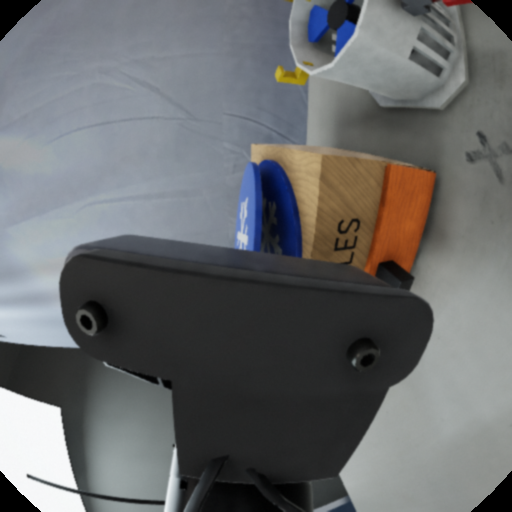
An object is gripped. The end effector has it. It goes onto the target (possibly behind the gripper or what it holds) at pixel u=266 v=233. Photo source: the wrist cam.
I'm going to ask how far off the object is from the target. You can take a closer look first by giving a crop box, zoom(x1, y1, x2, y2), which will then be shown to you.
zoom(140, 150, 450, 460)
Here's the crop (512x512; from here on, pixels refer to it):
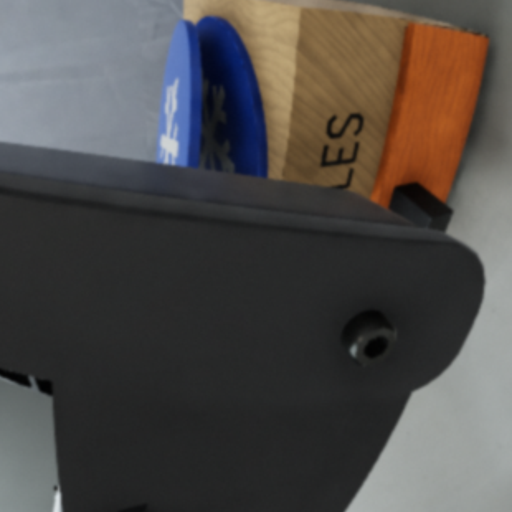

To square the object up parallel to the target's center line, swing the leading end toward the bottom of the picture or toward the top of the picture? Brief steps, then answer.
Leading end at (175, 144)
10 mm back along its center line: (159, 143)
If it were straight, that would be at (159, 146)
The difference has a component of 2.8 px toward the top of the picture
At about 1.66 px/mm, that's 2.8 / 1.66 = 1.7 mm
Its back end leans asin(1.7 / 10) = 10° that way, so its leading end points toward the bottom of the picture
So: Up

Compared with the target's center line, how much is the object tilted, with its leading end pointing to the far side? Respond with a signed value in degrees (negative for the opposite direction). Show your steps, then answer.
If it were straight, the object would be seen about 79° from end-on
It's seen about 82° from end-on
Its back end leans 82 - 79 = 3° to the far side, so its leading end points to the near side
So: -3

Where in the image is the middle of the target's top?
(209, 138)

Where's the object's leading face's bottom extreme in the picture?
(169, 264)

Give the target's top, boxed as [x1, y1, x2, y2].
[181, 16, 258, 257]

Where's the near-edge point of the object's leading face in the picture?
(200, 141)

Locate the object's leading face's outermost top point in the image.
(183, 26)

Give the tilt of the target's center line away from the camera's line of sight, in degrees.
74

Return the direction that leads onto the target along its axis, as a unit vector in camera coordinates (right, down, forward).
[0.97, -0.12, 0.22]

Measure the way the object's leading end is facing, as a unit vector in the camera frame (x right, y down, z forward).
[0.98, 0.05, 0.18]

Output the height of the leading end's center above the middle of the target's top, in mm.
21.4

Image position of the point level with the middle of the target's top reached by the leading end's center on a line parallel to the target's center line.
(209, 141)

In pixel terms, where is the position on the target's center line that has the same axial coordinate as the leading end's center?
(175, 141)
